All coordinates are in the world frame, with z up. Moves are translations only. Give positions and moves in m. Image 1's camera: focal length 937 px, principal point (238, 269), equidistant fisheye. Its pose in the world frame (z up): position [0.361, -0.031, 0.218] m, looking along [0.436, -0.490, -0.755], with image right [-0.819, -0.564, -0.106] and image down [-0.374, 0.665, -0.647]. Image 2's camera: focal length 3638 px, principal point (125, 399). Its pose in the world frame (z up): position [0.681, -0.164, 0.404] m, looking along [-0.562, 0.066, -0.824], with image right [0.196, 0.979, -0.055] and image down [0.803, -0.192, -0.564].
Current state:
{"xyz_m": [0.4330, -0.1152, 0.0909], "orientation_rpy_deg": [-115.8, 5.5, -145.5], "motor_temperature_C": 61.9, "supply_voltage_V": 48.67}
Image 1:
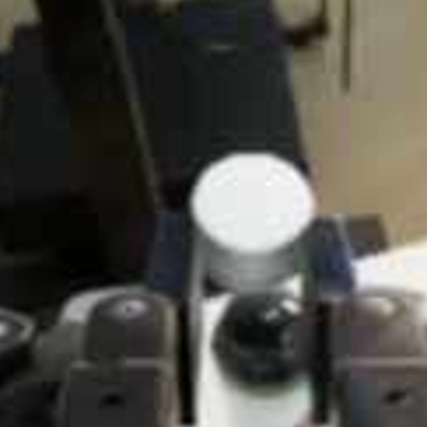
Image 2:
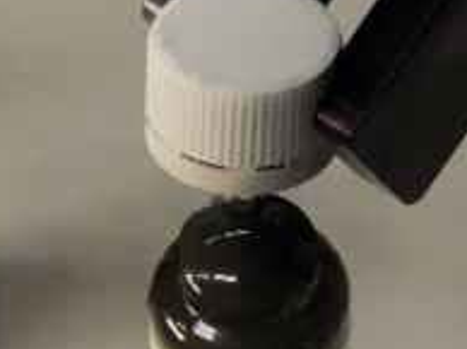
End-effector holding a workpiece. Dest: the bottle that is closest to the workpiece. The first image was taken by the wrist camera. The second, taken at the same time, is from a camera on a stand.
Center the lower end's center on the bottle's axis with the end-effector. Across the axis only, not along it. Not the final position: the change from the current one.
[-0.0004, 0.0000, 0.0000]
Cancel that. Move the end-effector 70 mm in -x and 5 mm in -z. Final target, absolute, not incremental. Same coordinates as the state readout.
[0.3630, -0.1152, 0.0859]
